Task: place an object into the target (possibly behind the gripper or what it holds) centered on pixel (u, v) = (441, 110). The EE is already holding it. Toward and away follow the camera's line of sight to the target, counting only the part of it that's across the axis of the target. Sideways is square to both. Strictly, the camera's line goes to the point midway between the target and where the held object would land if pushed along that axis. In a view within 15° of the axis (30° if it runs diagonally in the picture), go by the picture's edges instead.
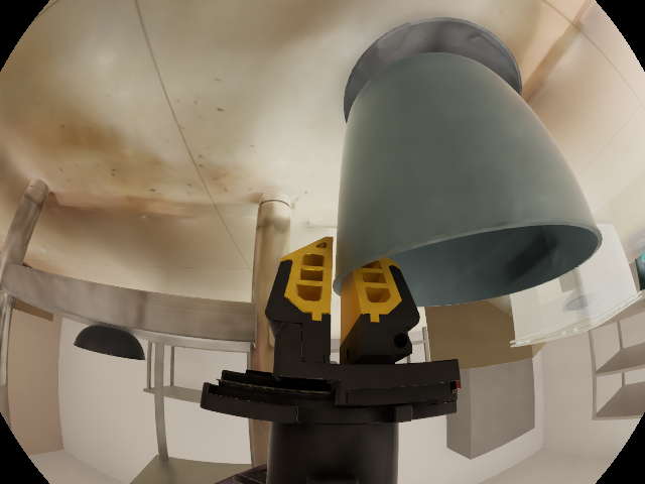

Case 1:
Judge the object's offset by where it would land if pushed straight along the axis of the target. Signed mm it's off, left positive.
15.1 mm
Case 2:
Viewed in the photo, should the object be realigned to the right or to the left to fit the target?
Right
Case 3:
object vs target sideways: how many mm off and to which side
15.1 mm, left
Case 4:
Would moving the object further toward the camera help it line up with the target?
Yes
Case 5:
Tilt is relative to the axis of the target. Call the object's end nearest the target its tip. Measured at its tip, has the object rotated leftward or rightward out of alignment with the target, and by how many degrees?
Rightward, 5°
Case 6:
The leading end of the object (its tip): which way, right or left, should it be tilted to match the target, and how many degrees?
Left, 5°
